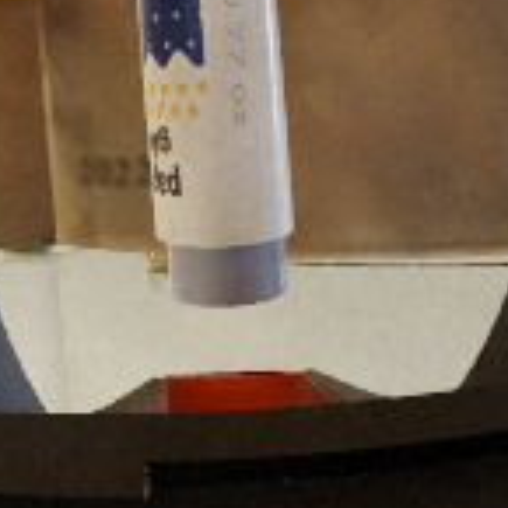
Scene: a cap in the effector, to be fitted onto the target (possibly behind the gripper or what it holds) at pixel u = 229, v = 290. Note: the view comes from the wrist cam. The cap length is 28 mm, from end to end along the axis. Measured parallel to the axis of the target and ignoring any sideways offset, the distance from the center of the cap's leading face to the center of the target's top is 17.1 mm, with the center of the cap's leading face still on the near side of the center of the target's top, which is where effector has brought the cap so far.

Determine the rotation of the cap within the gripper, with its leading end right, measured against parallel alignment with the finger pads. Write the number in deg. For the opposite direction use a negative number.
1
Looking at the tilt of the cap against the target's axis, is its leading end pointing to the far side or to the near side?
Far side
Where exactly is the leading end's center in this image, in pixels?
(233, 373)
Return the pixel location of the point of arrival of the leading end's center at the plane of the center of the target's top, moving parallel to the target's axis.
(228, 290)
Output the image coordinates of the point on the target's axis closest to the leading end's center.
(233, 373)
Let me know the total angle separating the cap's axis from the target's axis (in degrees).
20°
